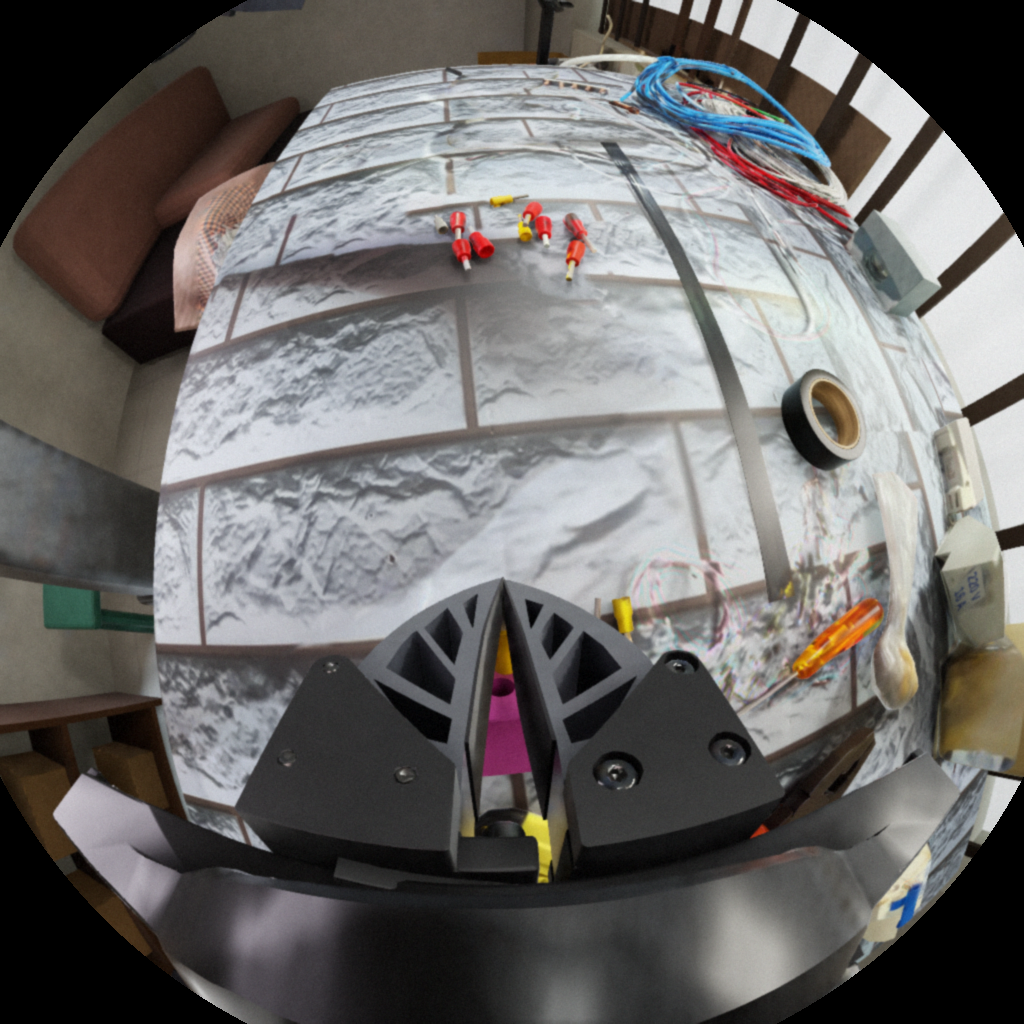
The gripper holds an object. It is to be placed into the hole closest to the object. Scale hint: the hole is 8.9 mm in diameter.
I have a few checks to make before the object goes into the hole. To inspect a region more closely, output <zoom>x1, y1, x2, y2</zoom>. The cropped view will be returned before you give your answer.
<zoom>420, 600, 570, 750</zoom>
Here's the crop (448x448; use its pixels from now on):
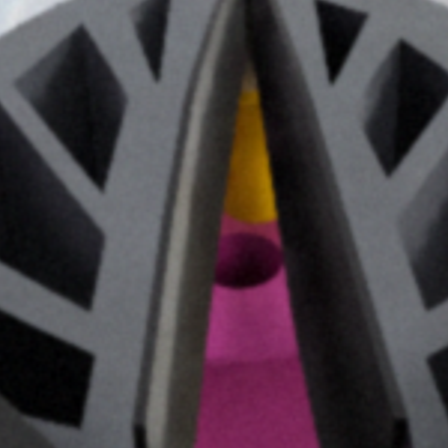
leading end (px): (256, 201)
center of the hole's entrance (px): (240, 260)
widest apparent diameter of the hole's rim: 86 px
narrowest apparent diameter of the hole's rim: 56 px
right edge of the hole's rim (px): (283, 258)
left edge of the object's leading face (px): (219, 203)
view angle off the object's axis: 51 deg
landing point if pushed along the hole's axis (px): (256, 206)
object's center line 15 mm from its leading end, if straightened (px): (251, 91)

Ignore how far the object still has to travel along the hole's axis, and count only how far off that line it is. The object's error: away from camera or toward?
Away from the camera.

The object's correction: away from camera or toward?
Toward the camera.

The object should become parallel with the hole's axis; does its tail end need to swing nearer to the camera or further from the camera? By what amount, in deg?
0 deg

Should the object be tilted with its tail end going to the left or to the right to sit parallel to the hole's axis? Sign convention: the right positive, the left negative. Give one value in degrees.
1

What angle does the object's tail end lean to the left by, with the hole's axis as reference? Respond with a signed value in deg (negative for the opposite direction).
1
